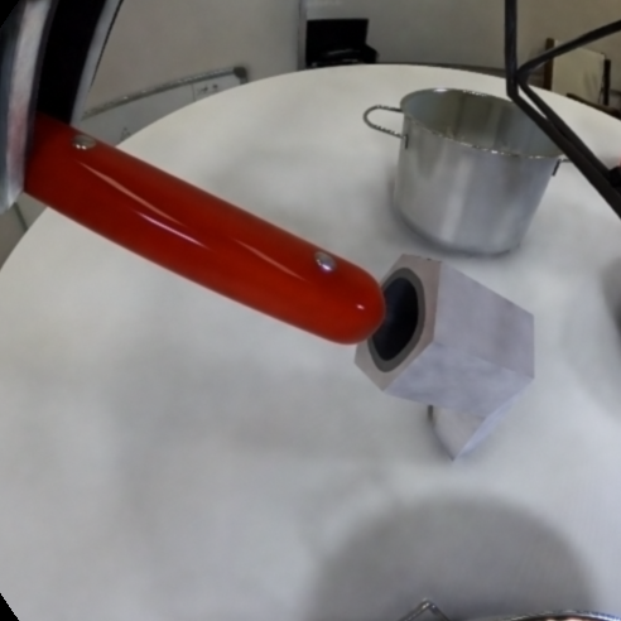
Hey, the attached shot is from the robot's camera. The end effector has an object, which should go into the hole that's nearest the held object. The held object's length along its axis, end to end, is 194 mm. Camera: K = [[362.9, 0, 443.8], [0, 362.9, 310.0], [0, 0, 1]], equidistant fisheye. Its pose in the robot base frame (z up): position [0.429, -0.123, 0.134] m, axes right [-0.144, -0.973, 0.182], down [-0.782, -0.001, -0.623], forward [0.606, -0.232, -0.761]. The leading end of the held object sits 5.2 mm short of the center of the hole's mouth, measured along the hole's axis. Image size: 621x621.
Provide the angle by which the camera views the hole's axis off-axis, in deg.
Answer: 60
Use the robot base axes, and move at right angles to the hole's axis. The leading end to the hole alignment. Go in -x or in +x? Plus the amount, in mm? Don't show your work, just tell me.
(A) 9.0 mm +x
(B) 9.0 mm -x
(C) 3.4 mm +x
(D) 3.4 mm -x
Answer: C
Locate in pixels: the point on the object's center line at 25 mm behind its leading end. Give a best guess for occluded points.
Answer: [269, 270]
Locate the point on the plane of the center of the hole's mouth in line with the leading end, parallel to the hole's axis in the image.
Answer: [398, 325]
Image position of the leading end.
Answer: [379, 317]
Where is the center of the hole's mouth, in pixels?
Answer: [392, 317]
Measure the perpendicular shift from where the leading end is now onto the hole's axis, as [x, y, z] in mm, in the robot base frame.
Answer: [3.4, 1.0, -1.5]
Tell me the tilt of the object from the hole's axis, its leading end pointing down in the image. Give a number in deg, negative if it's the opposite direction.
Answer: 1
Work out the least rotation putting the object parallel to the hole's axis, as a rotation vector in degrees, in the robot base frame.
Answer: [0, -1, 1]
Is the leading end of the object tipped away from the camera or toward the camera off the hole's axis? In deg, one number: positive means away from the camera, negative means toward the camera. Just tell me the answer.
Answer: -1
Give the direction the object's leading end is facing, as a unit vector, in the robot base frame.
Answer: [-0.02, -0.84, -0.54]
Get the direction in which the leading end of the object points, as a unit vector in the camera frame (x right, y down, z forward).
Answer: [0.72, 0.35, 0.60]
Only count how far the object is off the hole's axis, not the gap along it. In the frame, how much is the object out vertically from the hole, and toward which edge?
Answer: 1.1 mm, toward the bottom edge
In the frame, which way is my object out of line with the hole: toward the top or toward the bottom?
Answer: bottom
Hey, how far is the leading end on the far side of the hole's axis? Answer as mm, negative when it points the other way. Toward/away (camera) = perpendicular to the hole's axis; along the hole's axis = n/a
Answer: -3.6
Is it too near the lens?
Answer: Yes
